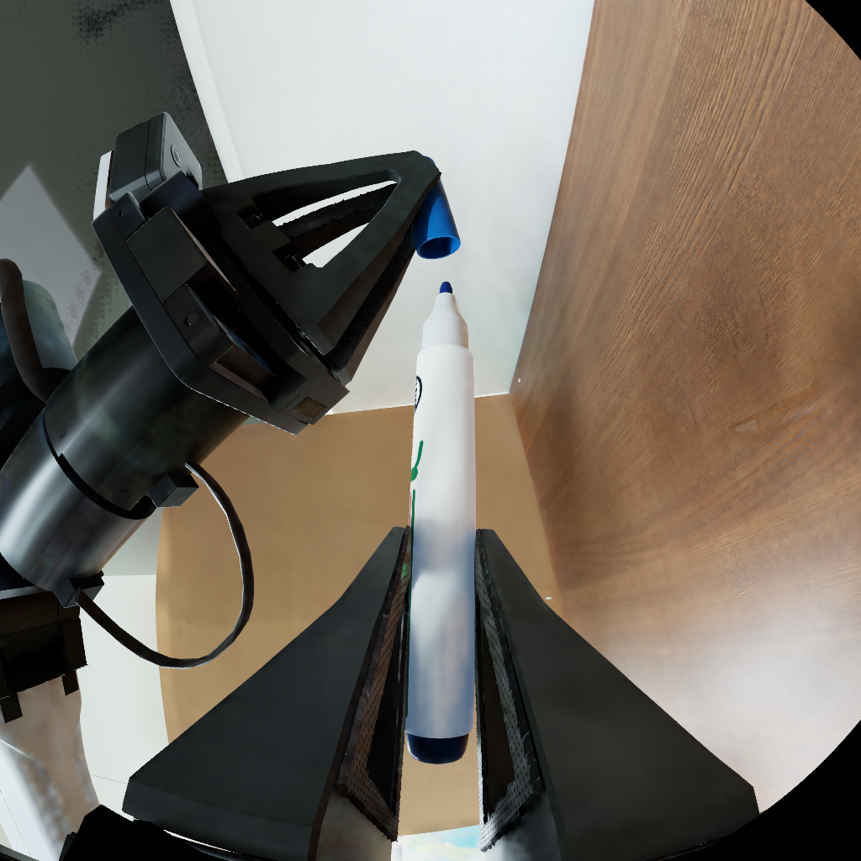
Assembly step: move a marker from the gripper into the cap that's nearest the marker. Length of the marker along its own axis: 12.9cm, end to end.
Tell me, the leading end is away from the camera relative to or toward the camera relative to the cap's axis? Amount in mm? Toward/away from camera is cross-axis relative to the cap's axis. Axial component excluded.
Toward, 8.4 mm
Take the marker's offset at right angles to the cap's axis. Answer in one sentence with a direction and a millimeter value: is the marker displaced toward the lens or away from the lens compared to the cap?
It is displaced 8.4 mm toward the lens.
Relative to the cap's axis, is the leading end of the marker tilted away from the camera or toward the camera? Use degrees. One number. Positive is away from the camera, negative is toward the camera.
17
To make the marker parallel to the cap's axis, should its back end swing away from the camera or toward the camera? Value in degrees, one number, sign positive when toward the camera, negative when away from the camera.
-17
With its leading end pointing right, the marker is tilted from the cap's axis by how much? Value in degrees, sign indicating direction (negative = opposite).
11
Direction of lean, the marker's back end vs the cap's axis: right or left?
Left
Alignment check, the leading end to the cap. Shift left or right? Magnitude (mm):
Right, 0.7 mm
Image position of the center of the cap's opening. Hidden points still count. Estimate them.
(439, 247)
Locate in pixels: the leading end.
(445, 282)
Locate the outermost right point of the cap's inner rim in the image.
(458, 243)
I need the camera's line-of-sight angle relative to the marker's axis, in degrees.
49°
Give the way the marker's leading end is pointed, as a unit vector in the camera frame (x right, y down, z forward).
[0.03, -0.93, 0.37]
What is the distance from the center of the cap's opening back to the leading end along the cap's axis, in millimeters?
17.6 mm
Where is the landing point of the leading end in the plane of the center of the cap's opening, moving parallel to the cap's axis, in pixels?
(433, 235)
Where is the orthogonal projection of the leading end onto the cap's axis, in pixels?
(450, 292)
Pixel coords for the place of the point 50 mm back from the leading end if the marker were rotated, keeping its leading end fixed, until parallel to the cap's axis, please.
(484, 441)
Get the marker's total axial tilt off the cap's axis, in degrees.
20°
